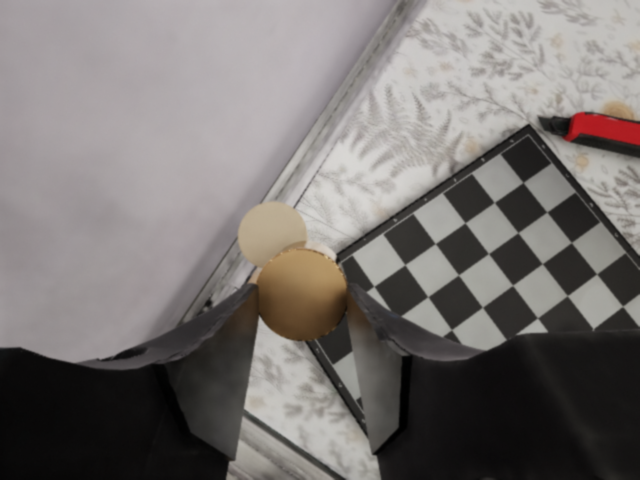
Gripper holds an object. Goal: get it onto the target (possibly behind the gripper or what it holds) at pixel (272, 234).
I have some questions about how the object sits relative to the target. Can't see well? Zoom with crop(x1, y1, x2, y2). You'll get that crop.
crop(210, 150, 450, 390)
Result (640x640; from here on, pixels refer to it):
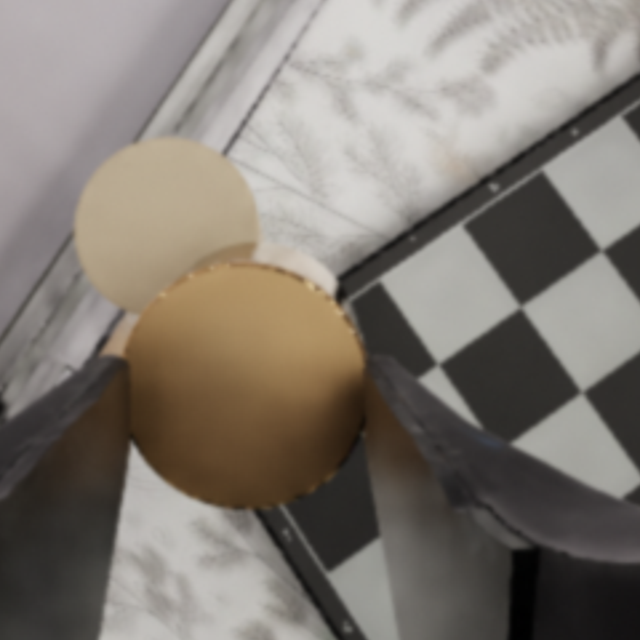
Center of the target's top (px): [165, 225]
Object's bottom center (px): [258, 342]
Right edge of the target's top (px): [258, 225]
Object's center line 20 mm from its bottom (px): [251, 365]
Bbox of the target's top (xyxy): [73, 136, 257, 318]
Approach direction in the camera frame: [0.00, 0.15, 0.99]
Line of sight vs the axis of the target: 13°
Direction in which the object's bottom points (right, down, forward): [0.02, -0.09, 1.00]
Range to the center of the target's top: 19.6 cm
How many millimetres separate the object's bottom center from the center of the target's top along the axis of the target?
Unclear when looking along the axis: probably 0 to 20 mm. A side view would help.
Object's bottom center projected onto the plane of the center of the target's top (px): [260, 344]
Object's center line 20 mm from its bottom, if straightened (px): [253, 339]
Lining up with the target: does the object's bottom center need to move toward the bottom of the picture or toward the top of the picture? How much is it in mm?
27.2 mm up
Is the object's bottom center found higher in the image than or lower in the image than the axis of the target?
Lower
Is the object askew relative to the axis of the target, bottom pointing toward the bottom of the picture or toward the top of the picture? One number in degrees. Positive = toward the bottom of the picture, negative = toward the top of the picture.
-14
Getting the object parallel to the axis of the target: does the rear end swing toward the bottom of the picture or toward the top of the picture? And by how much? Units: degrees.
14° up
